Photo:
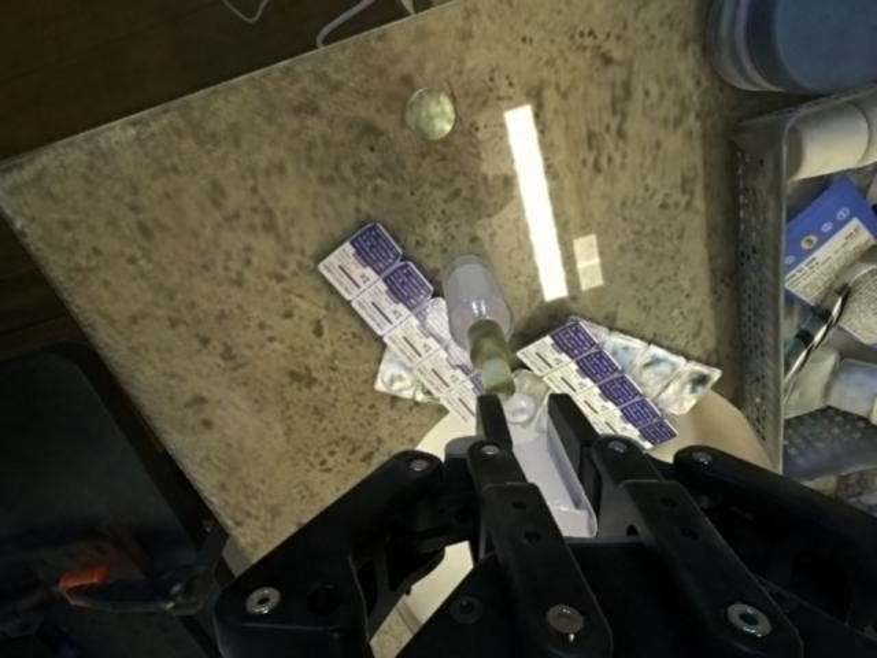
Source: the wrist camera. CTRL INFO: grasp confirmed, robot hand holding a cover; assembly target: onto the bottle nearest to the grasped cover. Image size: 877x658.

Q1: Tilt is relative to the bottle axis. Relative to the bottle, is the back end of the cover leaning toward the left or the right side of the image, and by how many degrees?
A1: Toward the right side, 2 degrees
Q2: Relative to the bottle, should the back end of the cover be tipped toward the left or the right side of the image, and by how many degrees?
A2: Toward the left side, 2 degrees
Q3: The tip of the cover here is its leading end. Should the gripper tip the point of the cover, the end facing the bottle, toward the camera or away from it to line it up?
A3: Toward the camera
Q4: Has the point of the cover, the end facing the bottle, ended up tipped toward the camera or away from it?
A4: Away from it
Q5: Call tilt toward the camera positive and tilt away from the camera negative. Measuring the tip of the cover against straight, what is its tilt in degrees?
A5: -5°
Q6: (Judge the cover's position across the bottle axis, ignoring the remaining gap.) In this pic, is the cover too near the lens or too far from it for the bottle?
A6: Too far
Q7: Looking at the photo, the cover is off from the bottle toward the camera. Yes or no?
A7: No
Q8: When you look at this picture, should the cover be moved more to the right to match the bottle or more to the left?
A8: left
